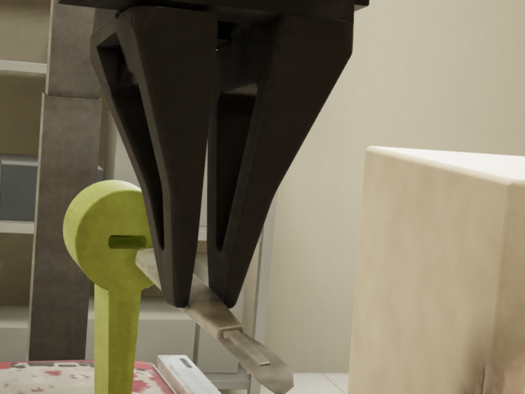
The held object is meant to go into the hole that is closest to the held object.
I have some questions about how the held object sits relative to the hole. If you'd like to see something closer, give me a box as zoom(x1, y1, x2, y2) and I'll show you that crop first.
zoom(90, 210, 190, 310)
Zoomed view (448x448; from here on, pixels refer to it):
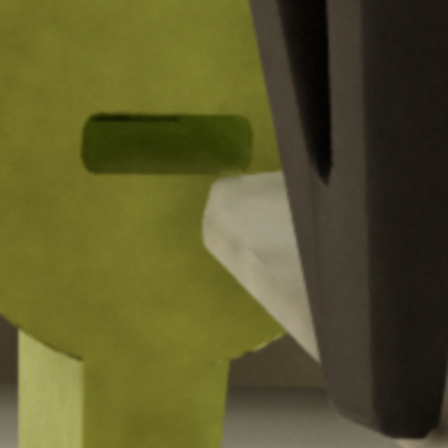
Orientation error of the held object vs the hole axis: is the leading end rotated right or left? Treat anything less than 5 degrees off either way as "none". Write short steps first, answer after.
Leading end at (255,193)
10 mm back along its center line: (284,220)
If it were straight, that would be at (285,218)
The difference has a component of 0.9 px left
At about 13.82 px/mm, that's 0.9 / 13.82 = 0.1 mm
Its tail end leans asin(0.1 / 10) = 1° that way, so its leading end points right
Final answer: none
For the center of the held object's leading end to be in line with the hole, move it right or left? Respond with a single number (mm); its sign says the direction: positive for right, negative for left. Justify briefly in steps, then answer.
Leading end at (255,193), hole at (167,144)
Gap along the axis ≈ 19.9 mm
Pushed straight in, it lands at (201,147)
Its miss has a component of 33.6 px right
Scale that way ≈ 12.86 px/mm
Offset = 33.6 / 12.86 = 2.6 mm
Final answer: -2.6
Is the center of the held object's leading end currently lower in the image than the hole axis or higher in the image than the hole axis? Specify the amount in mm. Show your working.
Leading end at (255,193), hole at (167,144)
Gap along the axis ≈ 19.9 mm
Pushed straight in, it lands at (201,147)
Its miss has a component of 5.0 px toward the bottom of the picture
Scale that way ≈ 12.8 px/mm
Offset = 5.0 / 12.8 = 0.4 mm
Final answer: lower, 0.4 mm
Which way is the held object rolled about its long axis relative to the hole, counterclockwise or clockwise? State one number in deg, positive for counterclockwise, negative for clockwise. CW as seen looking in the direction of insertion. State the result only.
7
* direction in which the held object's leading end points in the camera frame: [-0.30, -0.14, 0.94]
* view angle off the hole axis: 15 degrees
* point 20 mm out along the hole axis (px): (220,190)
